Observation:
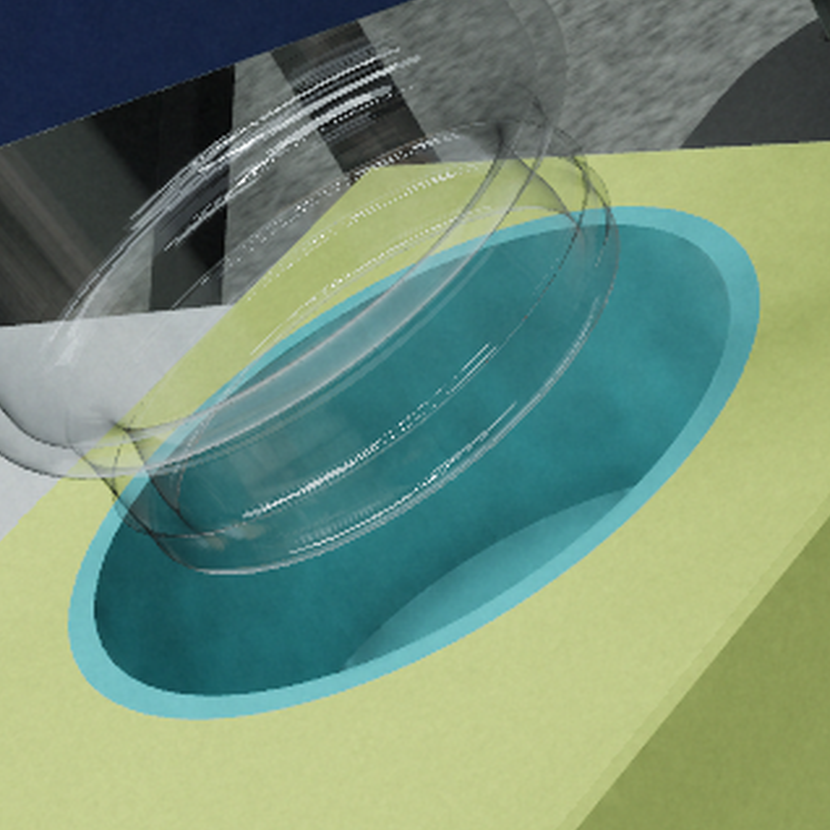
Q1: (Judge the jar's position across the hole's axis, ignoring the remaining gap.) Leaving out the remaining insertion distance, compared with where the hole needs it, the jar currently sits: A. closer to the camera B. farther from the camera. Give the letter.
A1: B
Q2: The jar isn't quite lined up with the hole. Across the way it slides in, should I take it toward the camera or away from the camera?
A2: toward
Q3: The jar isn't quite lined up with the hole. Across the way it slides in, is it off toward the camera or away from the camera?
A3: away
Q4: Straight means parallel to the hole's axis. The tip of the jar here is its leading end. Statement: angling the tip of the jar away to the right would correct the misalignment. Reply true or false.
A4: false
